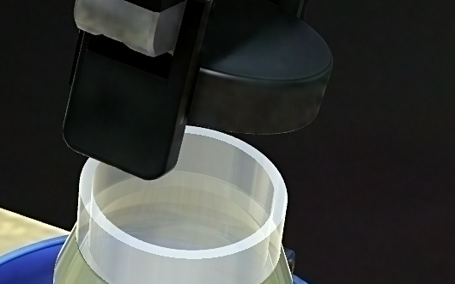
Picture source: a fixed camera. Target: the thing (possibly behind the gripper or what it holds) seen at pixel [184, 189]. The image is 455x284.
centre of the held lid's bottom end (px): (198, 74)
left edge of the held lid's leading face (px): (76, 39)
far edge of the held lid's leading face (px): (198, 28)
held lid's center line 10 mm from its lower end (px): (212, 29)
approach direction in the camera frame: [-0.13, 0.74, 0.66]
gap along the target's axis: 0.010 m
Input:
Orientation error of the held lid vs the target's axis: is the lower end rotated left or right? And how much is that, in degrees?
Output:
10° left
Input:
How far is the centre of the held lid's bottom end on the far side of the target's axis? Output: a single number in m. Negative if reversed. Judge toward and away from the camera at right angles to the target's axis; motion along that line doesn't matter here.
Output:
+0.025
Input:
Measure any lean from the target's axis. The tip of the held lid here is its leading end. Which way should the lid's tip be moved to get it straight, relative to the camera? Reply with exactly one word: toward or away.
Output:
away
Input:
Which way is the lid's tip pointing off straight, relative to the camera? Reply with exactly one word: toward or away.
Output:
toward
